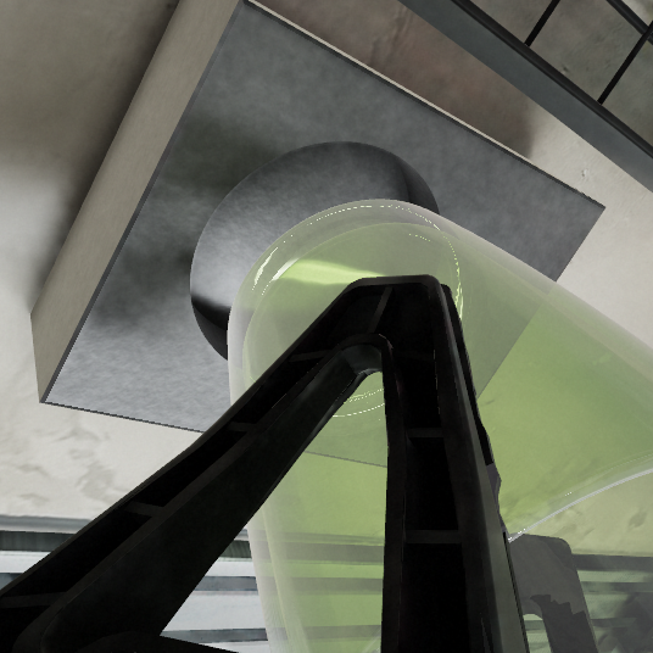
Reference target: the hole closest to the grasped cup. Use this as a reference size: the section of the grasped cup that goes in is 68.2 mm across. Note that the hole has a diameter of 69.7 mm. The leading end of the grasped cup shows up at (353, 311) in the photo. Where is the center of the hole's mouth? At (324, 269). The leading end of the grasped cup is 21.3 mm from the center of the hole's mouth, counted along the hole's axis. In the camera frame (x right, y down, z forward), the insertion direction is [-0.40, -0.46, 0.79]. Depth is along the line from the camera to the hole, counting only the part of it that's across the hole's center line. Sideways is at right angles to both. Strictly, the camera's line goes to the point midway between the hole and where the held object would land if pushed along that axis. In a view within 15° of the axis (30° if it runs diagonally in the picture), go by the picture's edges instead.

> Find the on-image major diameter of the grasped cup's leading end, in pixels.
257 px

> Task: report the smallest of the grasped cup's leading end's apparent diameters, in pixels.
193 px

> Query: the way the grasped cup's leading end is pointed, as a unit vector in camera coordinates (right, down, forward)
[-0.37, -0.50, 0.78]

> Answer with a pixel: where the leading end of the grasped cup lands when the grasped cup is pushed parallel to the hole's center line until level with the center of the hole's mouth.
(320, 269)

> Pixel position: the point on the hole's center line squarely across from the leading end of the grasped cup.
(356, 311)

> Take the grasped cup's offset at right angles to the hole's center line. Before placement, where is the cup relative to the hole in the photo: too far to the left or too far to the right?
It's too far to the left.

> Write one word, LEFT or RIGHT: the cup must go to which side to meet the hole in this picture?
RIGHT

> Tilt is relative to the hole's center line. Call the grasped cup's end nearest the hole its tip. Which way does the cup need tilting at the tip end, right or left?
Left

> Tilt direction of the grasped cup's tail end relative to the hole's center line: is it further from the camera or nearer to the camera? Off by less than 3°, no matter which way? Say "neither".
neither

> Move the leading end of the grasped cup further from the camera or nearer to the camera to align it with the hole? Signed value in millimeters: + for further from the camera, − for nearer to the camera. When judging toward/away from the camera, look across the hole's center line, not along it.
1

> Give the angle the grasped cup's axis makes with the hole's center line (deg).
3°
